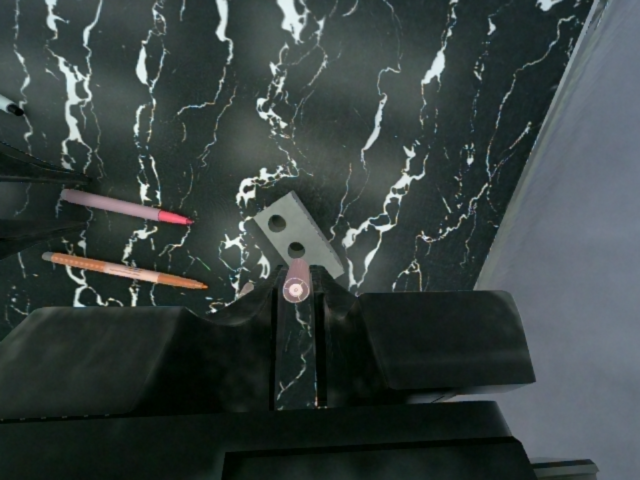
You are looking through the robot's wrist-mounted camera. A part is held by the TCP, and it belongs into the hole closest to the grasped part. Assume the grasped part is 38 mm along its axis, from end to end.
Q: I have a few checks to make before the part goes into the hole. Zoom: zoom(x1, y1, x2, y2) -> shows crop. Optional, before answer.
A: zoom(250, 230, 350, 330)
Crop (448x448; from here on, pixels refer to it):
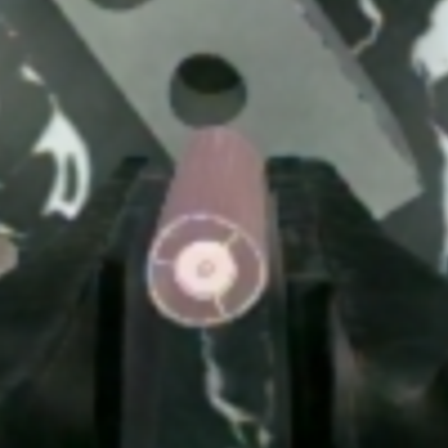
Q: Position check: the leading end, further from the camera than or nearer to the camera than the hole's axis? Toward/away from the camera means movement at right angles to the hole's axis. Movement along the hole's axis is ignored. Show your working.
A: Leading end at [218, 168], hole at [206, 91]
Gap along the axis ≈ 46.4 mm
Pushed straight in, it lands at [228, 80]
Its miss has a component of 14.1 px nearer to the camera
Scale that way ≈ 5.36 px/mm
Offset = 14.1 / 5.36 = 2.6 mm
So: nearer
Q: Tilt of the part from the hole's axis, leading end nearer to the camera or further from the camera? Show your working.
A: Leading end at [218, 168]
30 mm back along its center line: [208, 242]
If it were straight, that would be at [208, 258]
The difference has a component of 15.4 px nearer to the camera
At about 8.33 px/mm, that's 15.4 / 8.33 = 1.8 mm
Its back end leans asin(1.8 / 30) = 3° that way, so its leading end points further from the camera
So: further
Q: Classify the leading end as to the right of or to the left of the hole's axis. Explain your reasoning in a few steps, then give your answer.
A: Leading end at [218, 168], hole at [206, 91]
Gap along the axis ≈ 46.4 mm
Pushed straight in, it lands at [228, 80]
Its miss has a component of 20.0 px to the right
Scale that way ≈ 5.58 px/mm
Offset = 20.0 / 5.58 = 3.6 mm
So: right
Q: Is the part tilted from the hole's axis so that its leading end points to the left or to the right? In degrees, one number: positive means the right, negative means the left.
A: 1
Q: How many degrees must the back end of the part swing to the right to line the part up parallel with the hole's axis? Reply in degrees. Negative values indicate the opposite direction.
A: 1
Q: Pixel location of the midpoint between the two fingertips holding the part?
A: [215, 141]
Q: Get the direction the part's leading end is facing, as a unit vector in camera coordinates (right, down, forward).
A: [-0.05, -0.17, 0.98]
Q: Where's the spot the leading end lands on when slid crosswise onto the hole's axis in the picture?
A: [190, 182]
